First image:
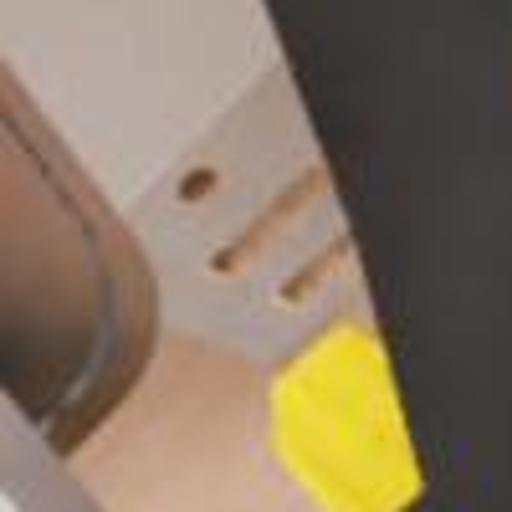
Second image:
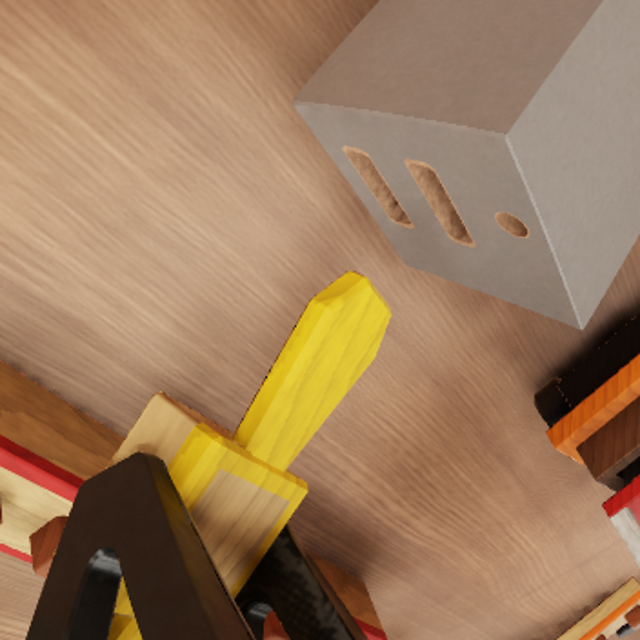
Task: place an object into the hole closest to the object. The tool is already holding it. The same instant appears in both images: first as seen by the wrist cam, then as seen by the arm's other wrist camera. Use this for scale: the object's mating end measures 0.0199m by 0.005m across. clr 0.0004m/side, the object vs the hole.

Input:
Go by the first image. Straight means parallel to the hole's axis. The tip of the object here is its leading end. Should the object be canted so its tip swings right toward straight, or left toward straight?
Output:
Right
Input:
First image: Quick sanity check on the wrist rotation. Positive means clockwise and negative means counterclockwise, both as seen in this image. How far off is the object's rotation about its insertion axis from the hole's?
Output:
9.4°
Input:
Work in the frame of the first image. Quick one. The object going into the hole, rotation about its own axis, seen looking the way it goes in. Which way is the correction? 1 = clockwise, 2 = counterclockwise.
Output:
2
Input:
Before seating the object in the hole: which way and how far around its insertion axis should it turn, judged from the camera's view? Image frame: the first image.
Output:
counterclockwise 9.4°
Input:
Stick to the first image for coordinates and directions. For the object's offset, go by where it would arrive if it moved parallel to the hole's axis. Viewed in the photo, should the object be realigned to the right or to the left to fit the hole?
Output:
Right
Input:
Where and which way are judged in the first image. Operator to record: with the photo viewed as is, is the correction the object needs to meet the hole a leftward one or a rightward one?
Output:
Rightward
